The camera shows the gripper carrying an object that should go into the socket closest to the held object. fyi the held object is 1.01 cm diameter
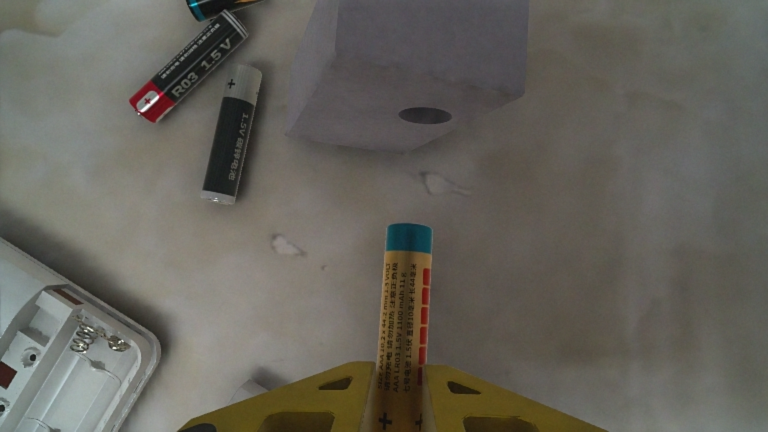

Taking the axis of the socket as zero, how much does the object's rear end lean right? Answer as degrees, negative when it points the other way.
+1
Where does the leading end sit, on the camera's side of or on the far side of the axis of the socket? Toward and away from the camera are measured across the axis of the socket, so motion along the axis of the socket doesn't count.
camera's side
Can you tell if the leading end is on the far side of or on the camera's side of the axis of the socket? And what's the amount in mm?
camera's side, 1.9 mm
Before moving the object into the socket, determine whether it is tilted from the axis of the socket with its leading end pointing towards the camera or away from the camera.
away
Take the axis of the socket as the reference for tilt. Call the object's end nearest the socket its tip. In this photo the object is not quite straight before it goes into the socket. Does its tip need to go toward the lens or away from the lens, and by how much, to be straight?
Toward the lens, 6°
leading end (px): (409, 225)
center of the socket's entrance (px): (425, 116)
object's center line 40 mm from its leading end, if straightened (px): (396, 414)
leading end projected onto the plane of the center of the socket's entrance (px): (417, 113)
